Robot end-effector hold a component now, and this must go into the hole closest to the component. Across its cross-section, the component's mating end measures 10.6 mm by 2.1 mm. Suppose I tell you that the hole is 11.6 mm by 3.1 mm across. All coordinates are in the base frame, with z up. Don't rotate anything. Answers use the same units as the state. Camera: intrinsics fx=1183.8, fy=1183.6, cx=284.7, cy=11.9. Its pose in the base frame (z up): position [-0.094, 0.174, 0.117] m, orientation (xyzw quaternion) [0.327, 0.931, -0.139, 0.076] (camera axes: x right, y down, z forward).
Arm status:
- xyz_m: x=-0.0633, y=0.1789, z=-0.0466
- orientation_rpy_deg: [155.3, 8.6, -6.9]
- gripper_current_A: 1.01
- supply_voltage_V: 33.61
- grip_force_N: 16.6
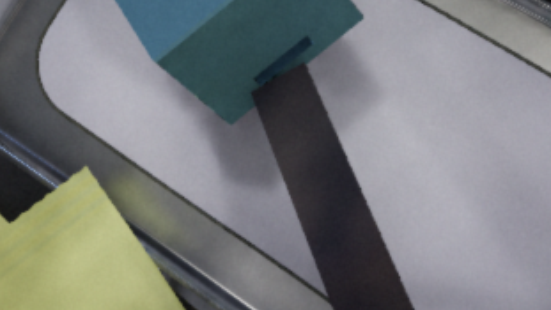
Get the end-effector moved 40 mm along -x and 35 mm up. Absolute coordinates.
x=-0.1033, y=0.1789, z=-0.0116
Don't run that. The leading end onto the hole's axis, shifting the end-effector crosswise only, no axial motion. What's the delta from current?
x=-0.0027, y=-0.0009, z=0.0025
